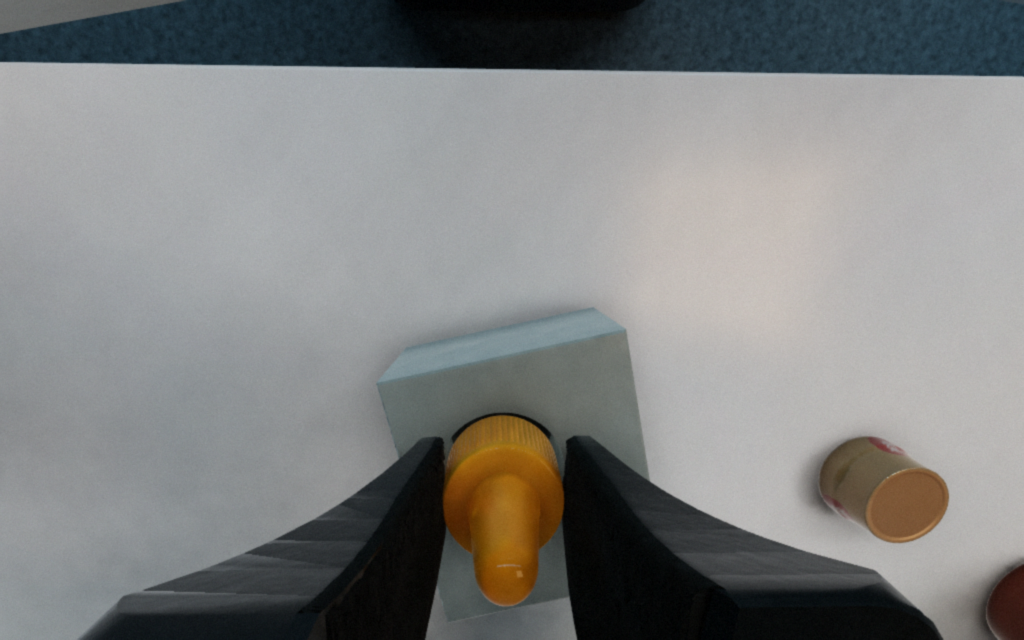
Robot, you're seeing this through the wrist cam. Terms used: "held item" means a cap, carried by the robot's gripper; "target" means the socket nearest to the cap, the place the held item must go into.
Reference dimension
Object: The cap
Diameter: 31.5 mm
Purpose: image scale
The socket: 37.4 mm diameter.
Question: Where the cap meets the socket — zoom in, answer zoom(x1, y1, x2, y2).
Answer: zoom(260, 280, 620, 640)
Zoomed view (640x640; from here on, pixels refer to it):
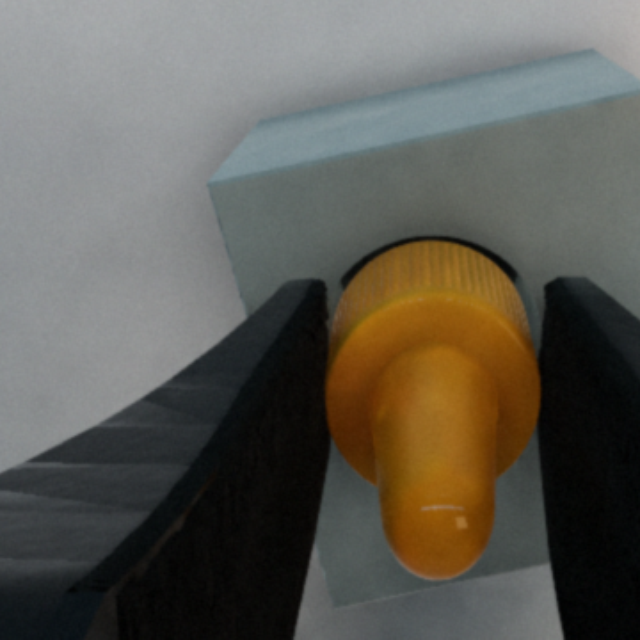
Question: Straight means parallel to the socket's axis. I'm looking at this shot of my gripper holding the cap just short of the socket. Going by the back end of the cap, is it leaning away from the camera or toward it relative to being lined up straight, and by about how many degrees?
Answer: Toward the camera, 7°
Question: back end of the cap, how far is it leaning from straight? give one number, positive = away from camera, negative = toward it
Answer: -7°
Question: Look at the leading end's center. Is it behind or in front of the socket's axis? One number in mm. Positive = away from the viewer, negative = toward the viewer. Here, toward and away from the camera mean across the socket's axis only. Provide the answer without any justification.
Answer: -4
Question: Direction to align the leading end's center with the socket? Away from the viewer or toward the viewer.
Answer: away
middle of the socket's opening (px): (431, 339)
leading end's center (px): (430, 333)
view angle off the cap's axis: 25 degrees
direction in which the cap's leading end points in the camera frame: [-0.04, -0.08, 1.00]
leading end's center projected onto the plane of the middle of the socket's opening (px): (430, 319)
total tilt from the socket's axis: 7 degrees
